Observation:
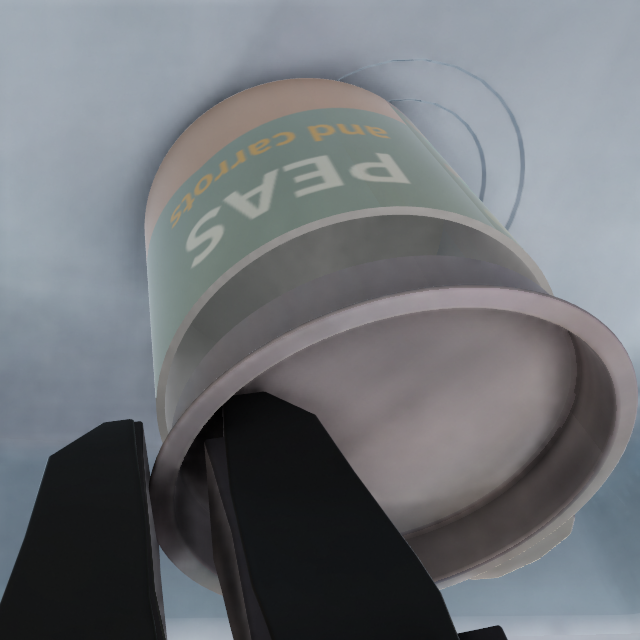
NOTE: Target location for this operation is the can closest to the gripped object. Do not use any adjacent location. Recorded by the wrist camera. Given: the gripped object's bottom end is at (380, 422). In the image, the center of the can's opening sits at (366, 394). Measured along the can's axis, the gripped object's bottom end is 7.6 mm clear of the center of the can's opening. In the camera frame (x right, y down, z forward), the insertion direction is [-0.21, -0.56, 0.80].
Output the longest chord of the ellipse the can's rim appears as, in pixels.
401

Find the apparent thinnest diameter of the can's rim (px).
297

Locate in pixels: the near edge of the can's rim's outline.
(299, 233)

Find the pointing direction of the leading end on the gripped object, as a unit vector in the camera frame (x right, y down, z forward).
[-0.21, -0.65, 0.73]

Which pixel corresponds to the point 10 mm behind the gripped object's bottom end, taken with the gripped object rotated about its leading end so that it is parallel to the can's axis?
(401, 473)

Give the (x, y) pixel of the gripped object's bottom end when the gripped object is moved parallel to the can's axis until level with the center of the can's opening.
(366, 389)

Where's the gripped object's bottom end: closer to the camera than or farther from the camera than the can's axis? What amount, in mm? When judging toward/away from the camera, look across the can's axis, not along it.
0.9 mm closer

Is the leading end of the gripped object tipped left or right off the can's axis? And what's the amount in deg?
2.2 degrees right

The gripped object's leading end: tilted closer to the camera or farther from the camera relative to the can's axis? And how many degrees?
6.3 degrees closer

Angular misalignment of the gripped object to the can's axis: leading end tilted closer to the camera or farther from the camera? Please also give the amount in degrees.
6.3 degrees closer

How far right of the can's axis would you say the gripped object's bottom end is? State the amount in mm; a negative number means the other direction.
0.3
